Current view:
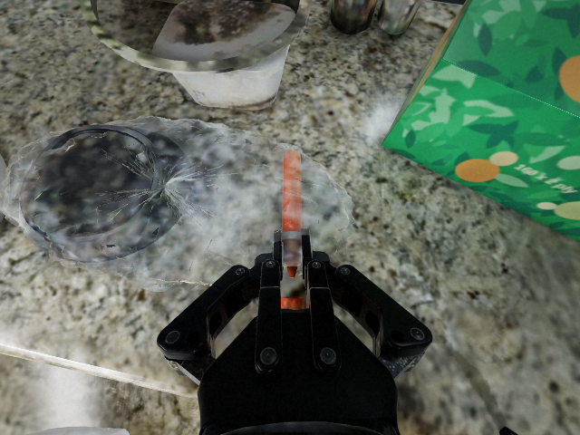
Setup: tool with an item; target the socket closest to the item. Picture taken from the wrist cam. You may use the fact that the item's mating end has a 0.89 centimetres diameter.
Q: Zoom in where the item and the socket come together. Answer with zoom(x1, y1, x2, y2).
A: zoom(250, 240, 350, 340)
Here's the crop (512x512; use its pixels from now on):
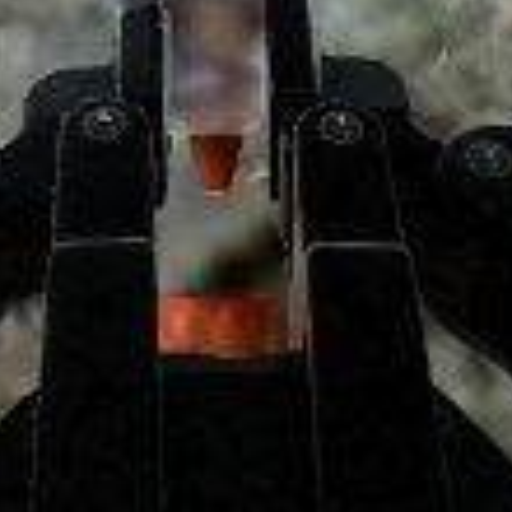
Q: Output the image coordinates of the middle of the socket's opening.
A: x=215, y=294
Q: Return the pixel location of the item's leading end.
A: x=215, y=194
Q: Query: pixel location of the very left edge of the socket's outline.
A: x=181, y=294
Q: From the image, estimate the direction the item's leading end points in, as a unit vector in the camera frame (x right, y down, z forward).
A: [0.00, 0.94, -0.34]
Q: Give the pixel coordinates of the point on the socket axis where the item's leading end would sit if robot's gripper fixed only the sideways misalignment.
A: x=216, y=194
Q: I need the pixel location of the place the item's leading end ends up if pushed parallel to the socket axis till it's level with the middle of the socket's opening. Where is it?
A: x=214, y=299
